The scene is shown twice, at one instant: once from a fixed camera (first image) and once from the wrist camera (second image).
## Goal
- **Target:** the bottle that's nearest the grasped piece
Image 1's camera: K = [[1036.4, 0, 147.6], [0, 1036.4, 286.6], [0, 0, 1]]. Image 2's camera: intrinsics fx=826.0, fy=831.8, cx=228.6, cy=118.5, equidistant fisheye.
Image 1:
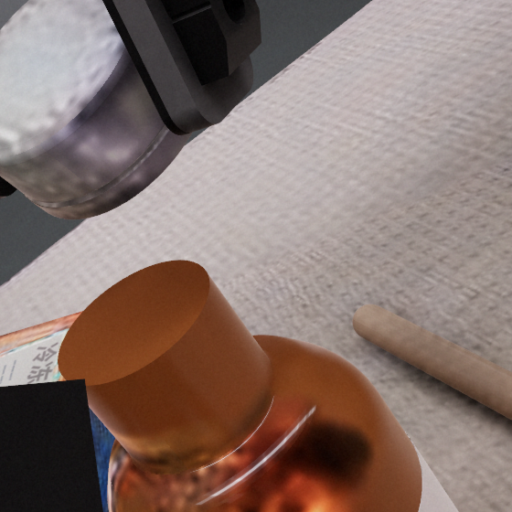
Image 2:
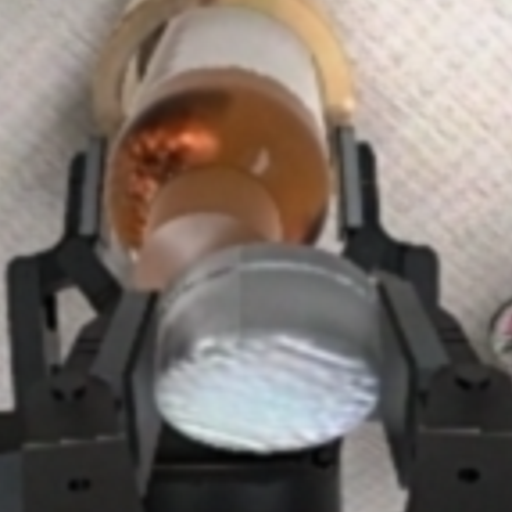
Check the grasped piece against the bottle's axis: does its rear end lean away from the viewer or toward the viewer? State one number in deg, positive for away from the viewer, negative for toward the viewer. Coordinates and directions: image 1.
-14.8
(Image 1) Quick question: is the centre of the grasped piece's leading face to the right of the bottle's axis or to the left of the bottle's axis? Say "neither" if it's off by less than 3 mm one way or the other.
right
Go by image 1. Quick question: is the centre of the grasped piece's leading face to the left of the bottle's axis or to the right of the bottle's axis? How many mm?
18.5 mm right
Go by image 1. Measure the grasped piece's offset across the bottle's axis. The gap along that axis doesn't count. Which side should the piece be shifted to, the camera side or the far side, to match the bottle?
The camera side, 1.3 mm.
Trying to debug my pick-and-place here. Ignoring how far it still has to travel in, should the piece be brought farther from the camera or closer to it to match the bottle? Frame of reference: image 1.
Closer
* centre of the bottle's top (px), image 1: [132, 319]
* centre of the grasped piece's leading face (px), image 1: [116, 121]
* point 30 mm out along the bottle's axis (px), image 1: [44, 200]
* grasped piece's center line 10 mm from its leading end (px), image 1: [80, 88]
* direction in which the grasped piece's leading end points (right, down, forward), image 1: [0.60, 0.46, 0.65]
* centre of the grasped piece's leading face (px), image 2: [268, 313]
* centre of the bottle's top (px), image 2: [207, 279]
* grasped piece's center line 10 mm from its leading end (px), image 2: [270, 358]
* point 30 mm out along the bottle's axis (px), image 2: [202, 358]
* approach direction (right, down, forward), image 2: [0.01, -0.35, 0.94]
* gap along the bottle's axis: 34.0 mm
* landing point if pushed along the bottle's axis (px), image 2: [264, 227]
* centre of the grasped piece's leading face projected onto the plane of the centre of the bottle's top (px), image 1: [209, 262]
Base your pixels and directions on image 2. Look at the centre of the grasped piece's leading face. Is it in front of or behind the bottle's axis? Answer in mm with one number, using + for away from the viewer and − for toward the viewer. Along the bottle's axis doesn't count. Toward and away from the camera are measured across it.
-13.6
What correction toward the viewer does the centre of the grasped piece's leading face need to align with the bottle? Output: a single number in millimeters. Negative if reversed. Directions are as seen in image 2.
-13.6
